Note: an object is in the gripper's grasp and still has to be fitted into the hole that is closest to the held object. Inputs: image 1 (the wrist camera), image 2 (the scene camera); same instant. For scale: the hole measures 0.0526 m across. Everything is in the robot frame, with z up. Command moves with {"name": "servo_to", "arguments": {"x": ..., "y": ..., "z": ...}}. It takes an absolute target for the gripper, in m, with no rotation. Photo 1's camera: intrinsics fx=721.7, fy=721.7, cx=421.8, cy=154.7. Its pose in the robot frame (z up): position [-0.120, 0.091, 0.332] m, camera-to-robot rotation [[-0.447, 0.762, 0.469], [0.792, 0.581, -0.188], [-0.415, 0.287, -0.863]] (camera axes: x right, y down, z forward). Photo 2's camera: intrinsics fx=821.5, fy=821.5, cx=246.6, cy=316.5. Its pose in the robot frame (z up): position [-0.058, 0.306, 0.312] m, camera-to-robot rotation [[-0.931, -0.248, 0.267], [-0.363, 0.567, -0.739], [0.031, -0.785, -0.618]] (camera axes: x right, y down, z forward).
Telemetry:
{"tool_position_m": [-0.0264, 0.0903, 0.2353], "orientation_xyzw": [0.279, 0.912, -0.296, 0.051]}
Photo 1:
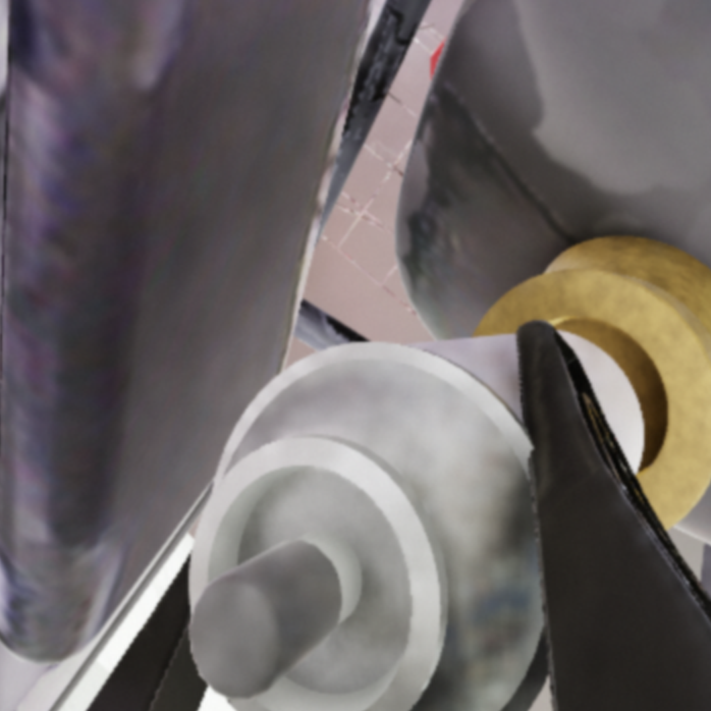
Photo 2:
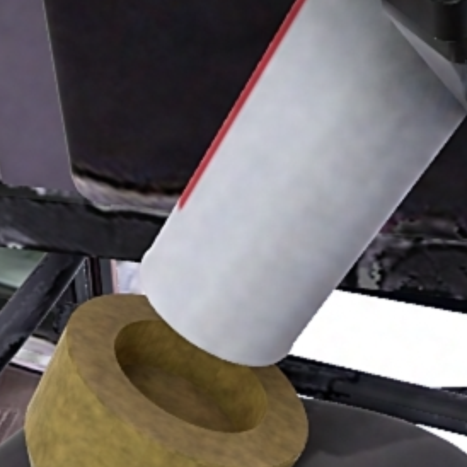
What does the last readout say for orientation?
[0.279, 0.912, -0.296, 0.051]
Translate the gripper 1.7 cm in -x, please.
{"name": "servo_to", "arguments": {"x": -0.0434, "y": 0.0903, "z": 0.2353}}
